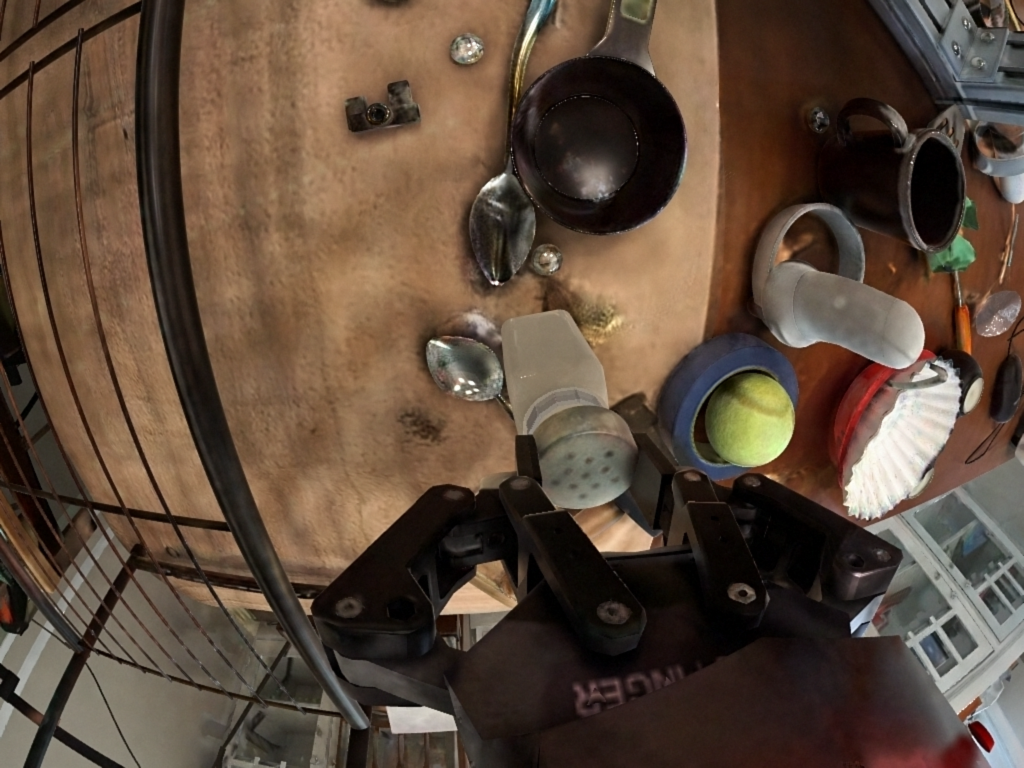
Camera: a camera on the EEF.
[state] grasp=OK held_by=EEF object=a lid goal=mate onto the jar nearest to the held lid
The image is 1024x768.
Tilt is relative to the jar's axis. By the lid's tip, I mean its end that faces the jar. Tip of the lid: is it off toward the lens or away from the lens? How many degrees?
Toward the lens, 4°
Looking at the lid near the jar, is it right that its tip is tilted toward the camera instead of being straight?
Yes
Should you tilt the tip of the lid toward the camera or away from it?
away
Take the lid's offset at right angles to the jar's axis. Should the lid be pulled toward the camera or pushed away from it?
pushed
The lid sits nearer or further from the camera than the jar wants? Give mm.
Nearer, 2 mm.
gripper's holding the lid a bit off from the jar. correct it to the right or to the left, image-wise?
to the left
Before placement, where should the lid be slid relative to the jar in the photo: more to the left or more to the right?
It should be slid more to the left.
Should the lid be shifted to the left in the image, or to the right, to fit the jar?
It should be shifted to the left.
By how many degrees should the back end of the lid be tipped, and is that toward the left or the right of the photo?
3°, toward the right.
